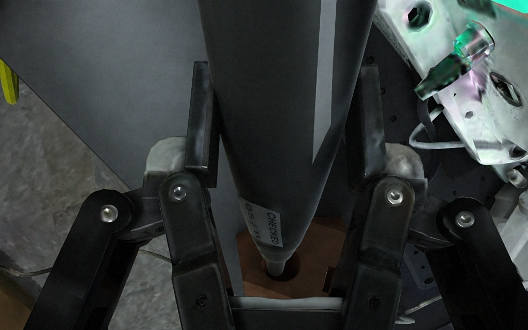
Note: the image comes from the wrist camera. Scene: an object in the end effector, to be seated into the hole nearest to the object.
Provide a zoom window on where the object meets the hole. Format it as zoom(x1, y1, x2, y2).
zoom(210, 200, 330, 320)
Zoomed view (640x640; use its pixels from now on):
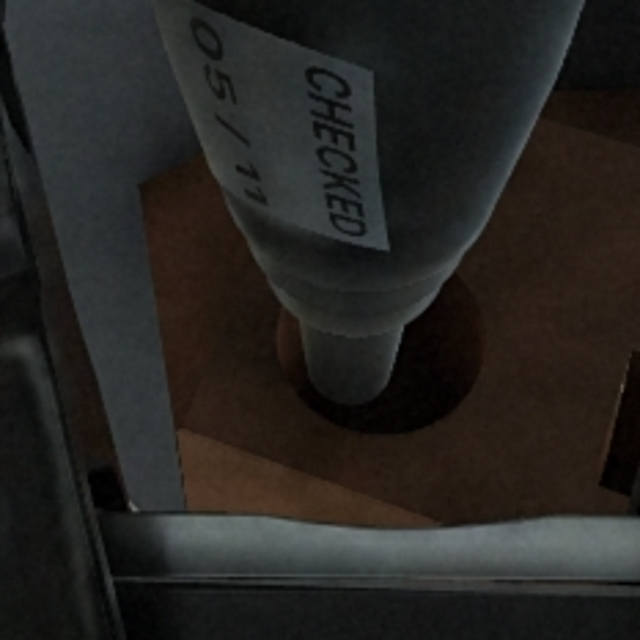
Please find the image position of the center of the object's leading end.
(349, 364)
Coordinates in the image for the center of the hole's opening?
(381, 335)
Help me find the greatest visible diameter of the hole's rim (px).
209 px
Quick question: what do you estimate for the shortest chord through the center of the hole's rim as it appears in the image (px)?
191 px
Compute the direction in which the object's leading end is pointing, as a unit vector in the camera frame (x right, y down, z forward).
[0.01, 0.62, 0.79]
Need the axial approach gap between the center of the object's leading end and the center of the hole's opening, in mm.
2.9 mm
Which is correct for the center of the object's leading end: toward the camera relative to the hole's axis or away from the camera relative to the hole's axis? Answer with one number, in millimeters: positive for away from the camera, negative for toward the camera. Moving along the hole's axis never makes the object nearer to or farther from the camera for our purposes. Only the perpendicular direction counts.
-5.3
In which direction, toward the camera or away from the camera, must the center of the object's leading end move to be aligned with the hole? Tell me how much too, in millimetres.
Away, 5.3 mm
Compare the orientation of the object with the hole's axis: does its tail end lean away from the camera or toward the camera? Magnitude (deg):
Toward, 3°
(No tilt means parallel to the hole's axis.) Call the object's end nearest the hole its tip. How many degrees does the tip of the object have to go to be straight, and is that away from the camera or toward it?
3°, toward the camera
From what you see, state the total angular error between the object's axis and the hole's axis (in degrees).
3°
